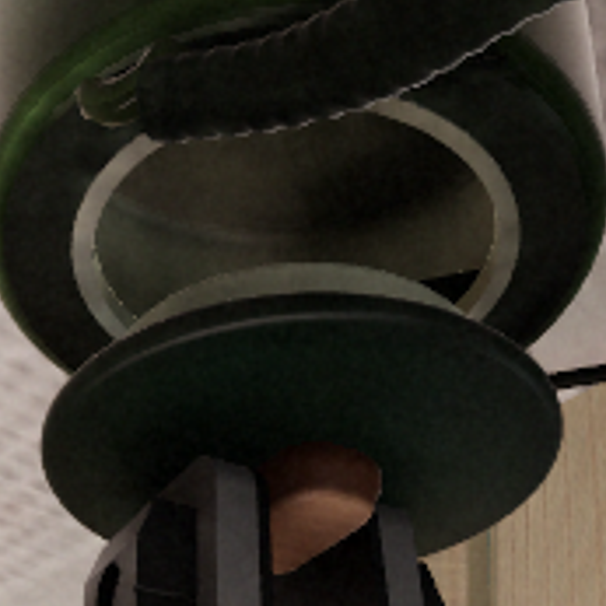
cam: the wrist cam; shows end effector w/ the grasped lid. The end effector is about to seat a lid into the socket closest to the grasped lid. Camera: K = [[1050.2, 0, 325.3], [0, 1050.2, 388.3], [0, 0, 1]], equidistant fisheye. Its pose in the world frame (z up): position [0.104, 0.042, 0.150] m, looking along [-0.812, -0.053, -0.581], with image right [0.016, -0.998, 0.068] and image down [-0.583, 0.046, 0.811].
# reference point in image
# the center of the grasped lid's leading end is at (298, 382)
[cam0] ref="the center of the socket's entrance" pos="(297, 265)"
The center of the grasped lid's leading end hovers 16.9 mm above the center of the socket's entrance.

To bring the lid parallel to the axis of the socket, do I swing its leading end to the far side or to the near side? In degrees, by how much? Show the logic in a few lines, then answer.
Leading end at (298, 382)
20 mm back along its center line: (307, 527)
If it were straight, that would be at (307, 524)
The difference has a component of 2.2 px to the far side
At about 4.13 px/mm, that's 2.2 / 4.13 = 0.5 mm
Its tail end leans asin(0.5 / 20) = 1° that way, so its leading end points to the near side
So: far side, 1°
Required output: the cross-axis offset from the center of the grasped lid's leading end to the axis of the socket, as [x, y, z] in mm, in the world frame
[2.9, -0.9, 0.0]
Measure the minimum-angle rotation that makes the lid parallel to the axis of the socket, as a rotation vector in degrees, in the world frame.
[0, 2, 0]
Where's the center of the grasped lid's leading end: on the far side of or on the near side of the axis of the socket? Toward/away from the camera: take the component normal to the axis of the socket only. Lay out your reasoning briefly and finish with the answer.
Leading end at (298, 382), socket at (297, 265)
Gap along the axis ≈ 16.9 mm
Pushed straight in, it lands at (291, 280)
Its miss has a component of 14.4 px to the far side
Scale that way ≈ 5.02 px/mm
Offset = 14.4 / 5.02 = 2.9 mm
So: far side
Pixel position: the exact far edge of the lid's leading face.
(305, 475)
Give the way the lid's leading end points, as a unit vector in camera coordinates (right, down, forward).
[-0.06, -0.83, 0.56]
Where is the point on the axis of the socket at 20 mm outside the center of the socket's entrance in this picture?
(306, 388)
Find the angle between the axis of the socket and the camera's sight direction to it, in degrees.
48°
